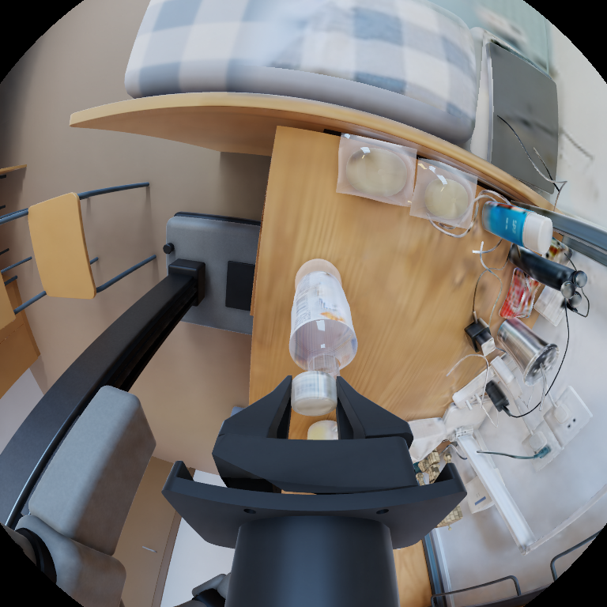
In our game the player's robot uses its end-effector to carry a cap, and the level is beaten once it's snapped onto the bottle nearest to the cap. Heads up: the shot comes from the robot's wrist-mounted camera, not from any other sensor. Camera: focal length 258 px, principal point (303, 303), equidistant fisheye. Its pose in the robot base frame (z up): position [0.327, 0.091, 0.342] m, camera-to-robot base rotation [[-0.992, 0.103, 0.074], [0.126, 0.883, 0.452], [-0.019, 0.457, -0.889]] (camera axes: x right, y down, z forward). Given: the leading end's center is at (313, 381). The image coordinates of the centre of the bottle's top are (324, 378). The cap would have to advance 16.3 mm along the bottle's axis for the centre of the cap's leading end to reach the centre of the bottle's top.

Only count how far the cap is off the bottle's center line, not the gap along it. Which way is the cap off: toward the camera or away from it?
Toward the camera, 12.7 mm.
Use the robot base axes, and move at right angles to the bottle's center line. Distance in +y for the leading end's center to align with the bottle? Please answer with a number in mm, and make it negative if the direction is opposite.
13.1
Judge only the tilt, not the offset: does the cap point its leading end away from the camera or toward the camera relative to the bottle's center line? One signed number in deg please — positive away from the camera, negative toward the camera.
-12.1
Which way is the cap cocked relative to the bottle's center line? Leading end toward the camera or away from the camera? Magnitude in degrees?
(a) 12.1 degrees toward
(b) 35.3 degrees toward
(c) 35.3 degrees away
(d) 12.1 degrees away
a
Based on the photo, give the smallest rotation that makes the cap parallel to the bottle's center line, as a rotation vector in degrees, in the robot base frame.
[12, 0, 0]
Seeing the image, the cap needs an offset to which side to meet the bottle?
The right
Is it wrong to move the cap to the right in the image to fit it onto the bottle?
No
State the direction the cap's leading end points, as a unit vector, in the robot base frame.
[-0.01, -0.21, -0.98]
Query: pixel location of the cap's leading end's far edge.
(314, 392)
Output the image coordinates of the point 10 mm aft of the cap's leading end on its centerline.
(313, 394)
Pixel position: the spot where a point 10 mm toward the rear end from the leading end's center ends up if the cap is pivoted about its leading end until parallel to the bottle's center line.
(313, 392)
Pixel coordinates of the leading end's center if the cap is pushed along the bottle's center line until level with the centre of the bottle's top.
(313, 365)
